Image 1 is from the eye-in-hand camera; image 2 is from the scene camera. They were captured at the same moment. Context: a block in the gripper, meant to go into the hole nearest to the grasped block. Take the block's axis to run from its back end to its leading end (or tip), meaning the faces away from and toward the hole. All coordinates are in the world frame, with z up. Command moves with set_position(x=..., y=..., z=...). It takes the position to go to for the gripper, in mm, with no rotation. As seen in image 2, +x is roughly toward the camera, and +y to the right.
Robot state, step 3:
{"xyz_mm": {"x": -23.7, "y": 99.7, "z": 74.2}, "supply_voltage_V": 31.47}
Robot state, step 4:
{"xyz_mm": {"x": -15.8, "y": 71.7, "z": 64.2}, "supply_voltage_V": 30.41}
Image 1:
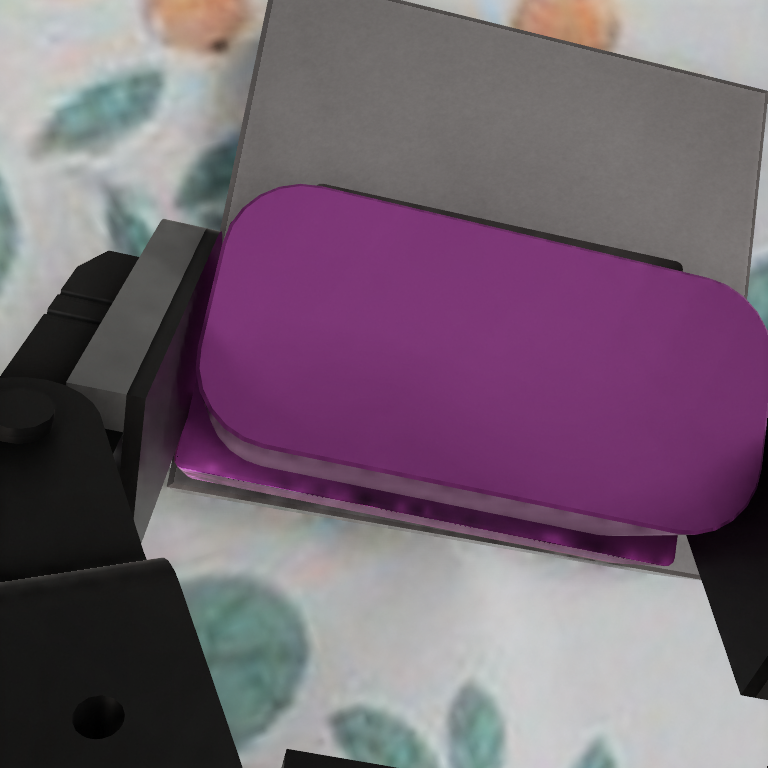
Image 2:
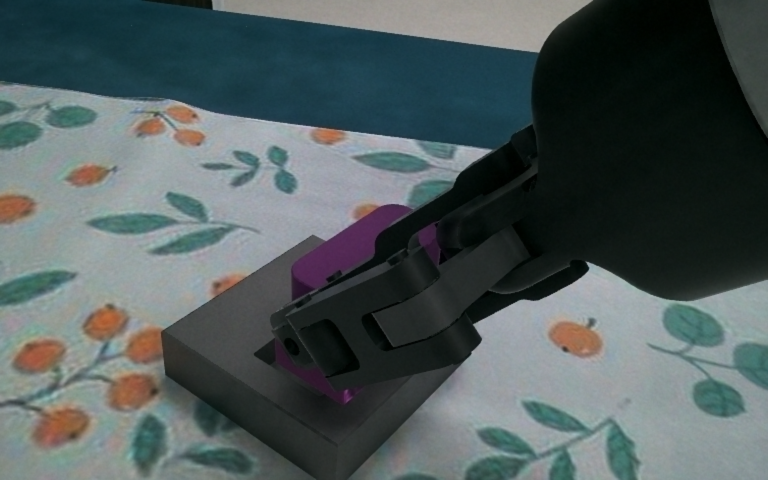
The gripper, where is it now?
{"x": -15.8, "y": 71.7, "z": 64.2}
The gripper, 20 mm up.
set_position(x=-15.8, y=71.7, z=84.2)
